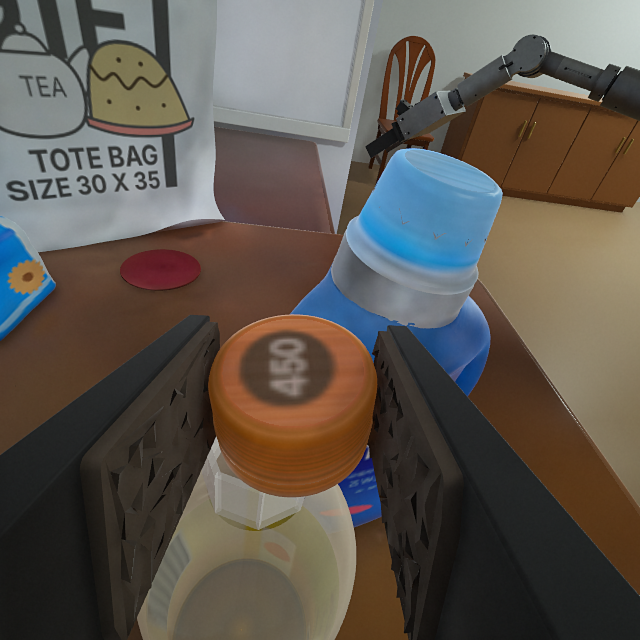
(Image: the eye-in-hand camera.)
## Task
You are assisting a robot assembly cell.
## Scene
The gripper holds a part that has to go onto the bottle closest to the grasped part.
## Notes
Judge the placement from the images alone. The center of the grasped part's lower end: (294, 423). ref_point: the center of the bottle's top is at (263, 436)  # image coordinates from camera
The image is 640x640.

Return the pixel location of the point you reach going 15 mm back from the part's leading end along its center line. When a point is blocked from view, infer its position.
(293, 378)
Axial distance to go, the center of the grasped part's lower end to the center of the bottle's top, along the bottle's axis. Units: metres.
0.0051 m
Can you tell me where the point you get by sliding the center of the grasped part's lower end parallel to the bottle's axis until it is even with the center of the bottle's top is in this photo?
(291, 437)
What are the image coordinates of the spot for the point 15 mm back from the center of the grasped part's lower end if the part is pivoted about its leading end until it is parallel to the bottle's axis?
(303, 375)
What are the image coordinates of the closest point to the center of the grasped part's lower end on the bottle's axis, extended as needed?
(264, 422)
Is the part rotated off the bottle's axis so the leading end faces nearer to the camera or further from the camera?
further
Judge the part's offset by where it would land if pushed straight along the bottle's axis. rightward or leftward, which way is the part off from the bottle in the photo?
rightward
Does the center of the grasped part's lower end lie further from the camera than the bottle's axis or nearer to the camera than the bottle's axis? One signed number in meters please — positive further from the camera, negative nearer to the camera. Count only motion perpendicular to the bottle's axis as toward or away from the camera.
0.0006
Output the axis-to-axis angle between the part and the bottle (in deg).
8°
